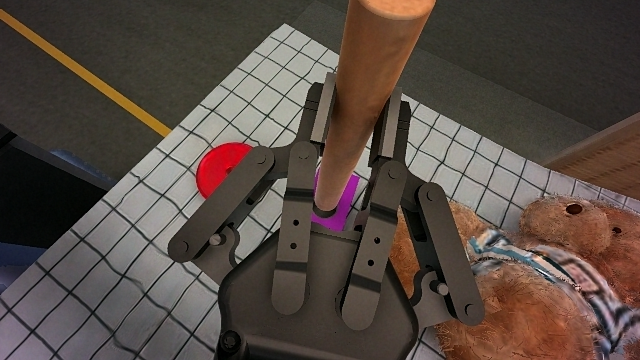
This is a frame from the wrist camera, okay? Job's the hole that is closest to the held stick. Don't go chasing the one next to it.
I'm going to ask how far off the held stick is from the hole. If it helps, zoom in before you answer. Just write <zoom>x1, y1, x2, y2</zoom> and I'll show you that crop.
<zoom>280, 180, 380, 280</zoom>
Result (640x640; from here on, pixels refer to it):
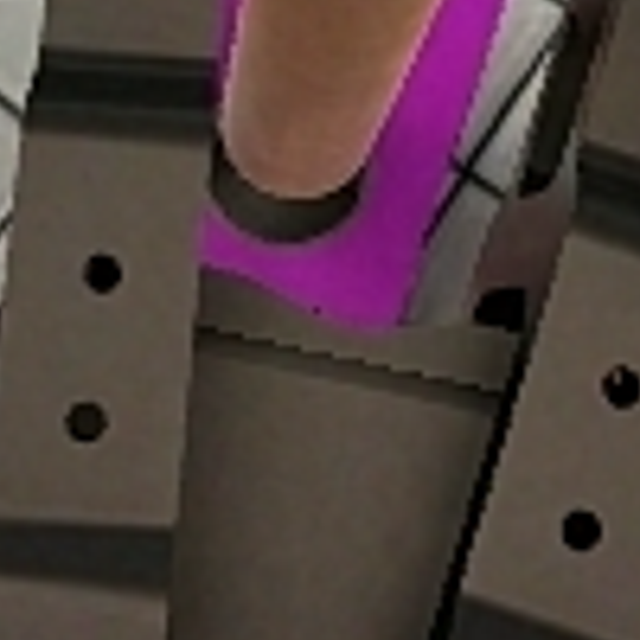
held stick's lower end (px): [295, 127]
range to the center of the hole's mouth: 32.7 cm
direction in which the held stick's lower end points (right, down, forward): [-0.07, 0.36, 0.93]

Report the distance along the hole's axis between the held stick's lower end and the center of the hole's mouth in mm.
Unclear from this far: about 3 to 37 mm. A closer look would help.
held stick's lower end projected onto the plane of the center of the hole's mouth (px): [286, 161]
